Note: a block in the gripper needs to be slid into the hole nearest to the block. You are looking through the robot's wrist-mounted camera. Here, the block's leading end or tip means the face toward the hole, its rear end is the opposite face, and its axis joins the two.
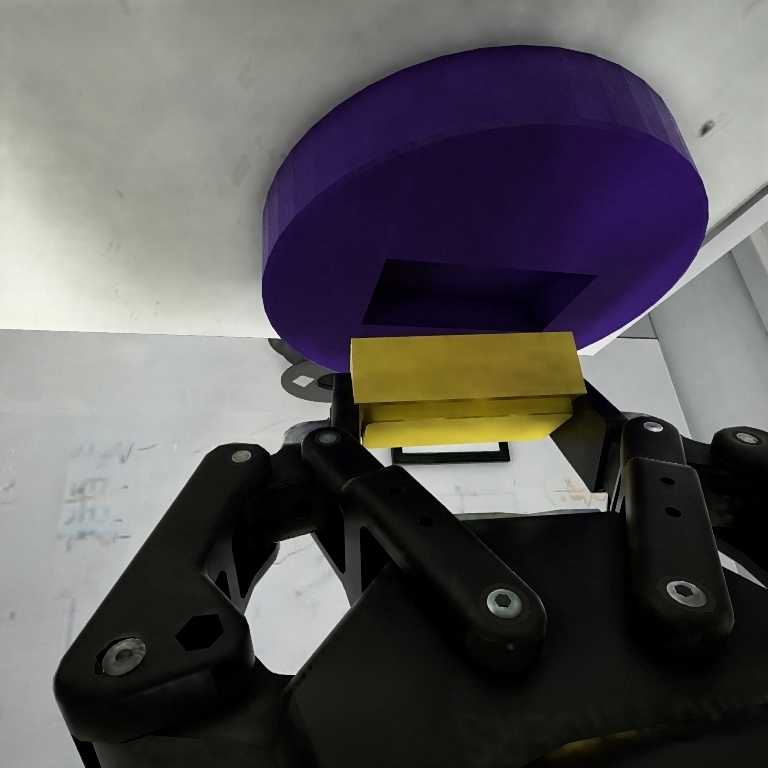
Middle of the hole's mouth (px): (474, 300)
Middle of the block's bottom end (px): (452, 358)
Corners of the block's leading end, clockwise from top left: (351, 338), (572, 331), (534, 375), (349, 382)
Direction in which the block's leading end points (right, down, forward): [-0.07, -0.92, 0.38]
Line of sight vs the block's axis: 66°
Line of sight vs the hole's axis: 59°
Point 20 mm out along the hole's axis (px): (485, 356)
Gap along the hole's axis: 1.77 cm
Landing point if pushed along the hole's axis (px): (445, 310)
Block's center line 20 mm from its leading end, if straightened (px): (462, 419)

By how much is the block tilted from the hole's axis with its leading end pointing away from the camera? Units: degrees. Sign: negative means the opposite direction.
-1

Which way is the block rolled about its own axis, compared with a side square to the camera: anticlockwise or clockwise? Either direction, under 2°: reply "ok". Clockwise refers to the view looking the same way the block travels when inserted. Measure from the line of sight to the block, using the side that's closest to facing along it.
Clockwise

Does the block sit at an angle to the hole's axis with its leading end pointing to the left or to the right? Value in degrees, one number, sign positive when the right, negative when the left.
1

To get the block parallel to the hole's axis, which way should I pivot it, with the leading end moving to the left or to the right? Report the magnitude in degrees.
Left, 1°

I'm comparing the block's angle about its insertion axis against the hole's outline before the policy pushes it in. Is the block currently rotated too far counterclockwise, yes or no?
Yes.

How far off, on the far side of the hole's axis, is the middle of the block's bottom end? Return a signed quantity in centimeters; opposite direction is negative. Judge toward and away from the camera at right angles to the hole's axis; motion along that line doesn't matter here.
0.21

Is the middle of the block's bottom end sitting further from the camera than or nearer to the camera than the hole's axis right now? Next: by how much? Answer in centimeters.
Further, 0.21 cm
